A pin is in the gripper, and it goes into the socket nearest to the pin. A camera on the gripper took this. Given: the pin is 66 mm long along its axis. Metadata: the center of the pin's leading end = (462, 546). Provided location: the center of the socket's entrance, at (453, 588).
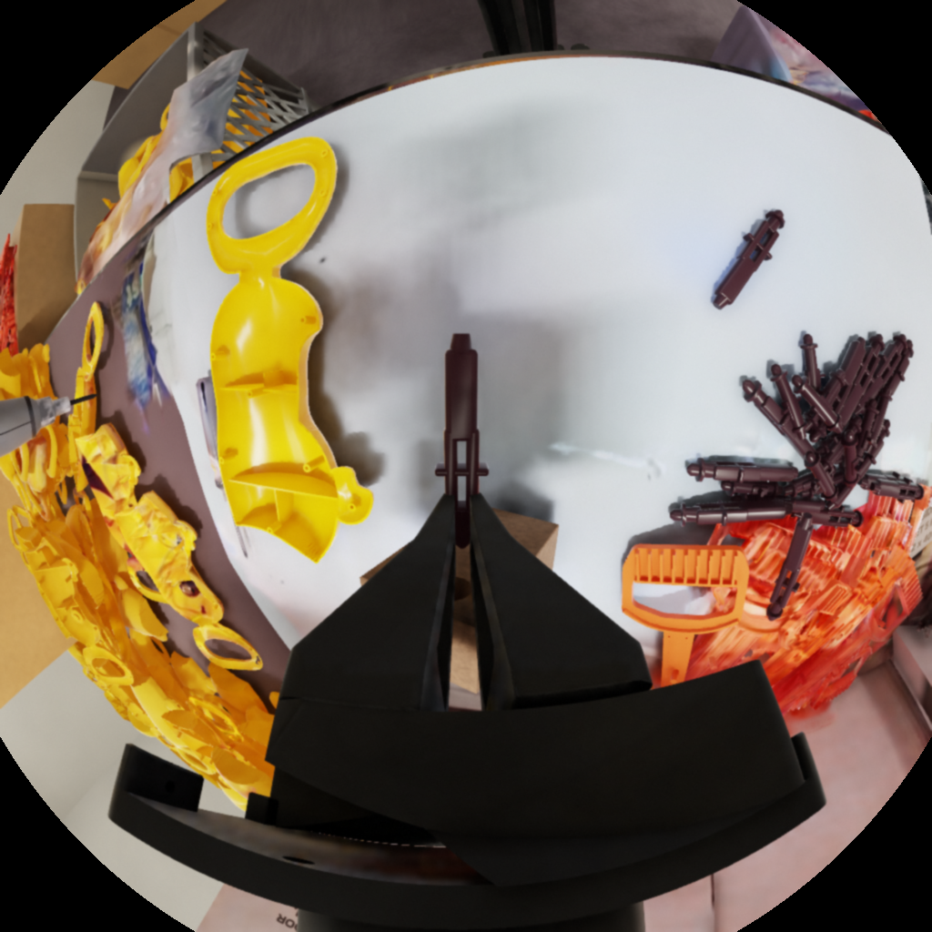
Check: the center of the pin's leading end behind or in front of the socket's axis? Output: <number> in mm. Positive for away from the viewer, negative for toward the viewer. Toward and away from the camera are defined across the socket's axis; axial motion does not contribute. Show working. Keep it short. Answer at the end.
Leading end at (462, 546), socket at (453, 588)
Gap along the axis ≈ 15.1 mm
Pushed straight in, it lands at (462, 583)
Its miss has a component of 4.9 px away from the viewer
Scale that way ≈ 1.8 px/mm
Offset = 4.9 / 1.8 = 2.7 mm
So: 2.7
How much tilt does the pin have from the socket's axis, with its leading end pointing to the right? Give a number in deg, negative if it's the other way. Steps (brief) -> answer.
Leading end at (462, 546)
50 mm back along its center line: (461, 391)
If it were straight, that would be at (463, 391)
The difference has a component of 1.8 px to the left
At about 3.62 px/mm, that's 1.8 / 3.62 = 0.5 mm
Its back end leans asin(0.5 / 50) = 1° that way, so its leading end points to the right
So: 1
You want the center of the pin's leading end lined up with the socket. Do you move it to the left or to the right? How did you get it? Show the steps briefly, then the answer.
Leading end at (462, 546), socket at (453, 588)
Gap along the axis ≈ 15.1 mm
Pushed straight in, it lands at (462, 583)
Its miss has a component of 8.6 px to the right
Scale that way ≈ 2.93 px/mm
Offset = 8.6 / 2.93 = 2.9 mm
So: Left
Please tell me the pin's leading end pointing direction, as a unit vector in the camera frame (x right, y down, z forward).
[0.00, 0.94, 0.35]
